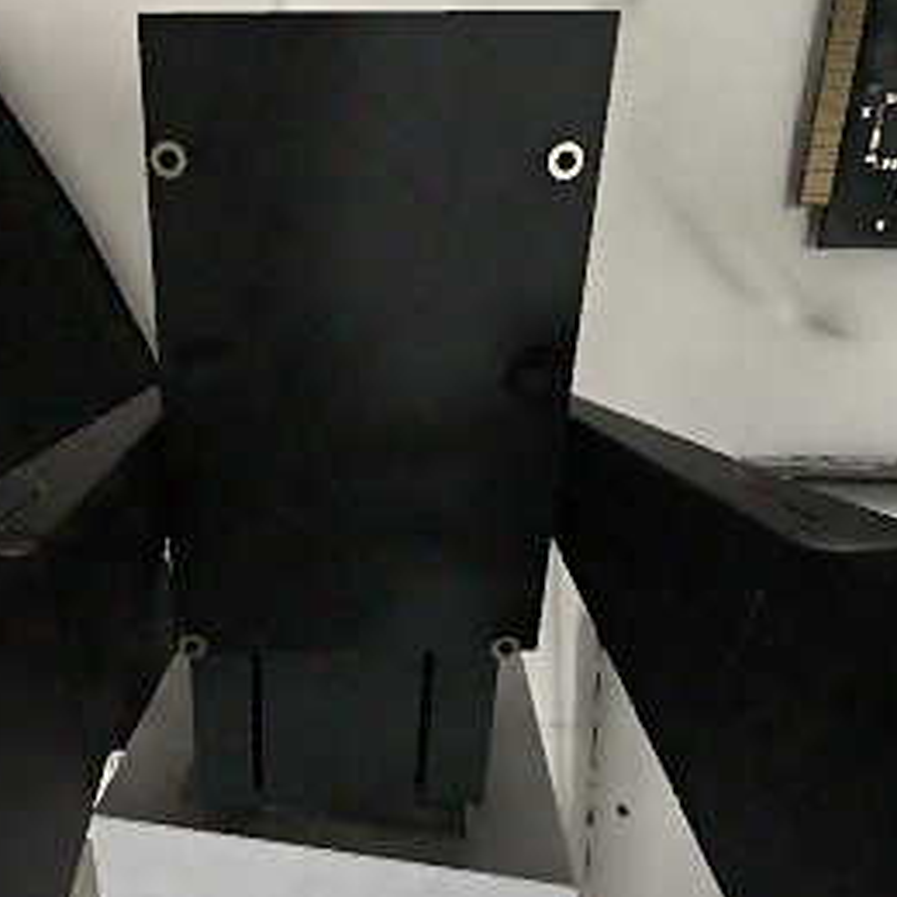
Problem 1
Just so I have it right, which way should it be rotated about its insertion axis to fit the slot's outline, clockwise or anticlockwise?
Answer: Clockwise

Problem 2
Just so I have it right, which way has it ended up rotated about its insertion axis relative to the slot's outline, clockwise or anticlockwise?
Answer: Anticlockwise

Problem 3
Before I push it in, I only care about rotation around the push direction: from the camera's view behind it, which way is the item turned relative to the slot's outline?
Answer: Counterclockwise

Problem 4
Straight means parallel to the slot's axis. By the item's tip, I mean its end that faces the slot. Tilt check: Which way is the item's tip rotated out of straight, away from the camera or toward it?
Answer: The tip is rotated 4° away from the camera.

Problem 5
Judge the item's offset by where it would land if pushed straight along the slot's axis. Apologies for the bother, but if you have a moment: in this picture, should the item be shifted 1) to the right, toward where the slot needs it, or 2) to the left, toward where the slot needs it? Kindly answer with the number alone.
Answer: 2

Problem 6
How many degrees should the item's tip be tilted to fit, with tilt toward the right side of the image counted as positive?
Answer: 2°

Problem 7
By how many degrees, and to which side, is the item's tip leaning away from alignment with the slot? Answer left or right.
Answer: 2 degrees, left

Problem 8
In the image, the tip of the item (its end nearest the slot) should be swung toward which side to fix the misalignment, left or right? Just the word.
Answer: right
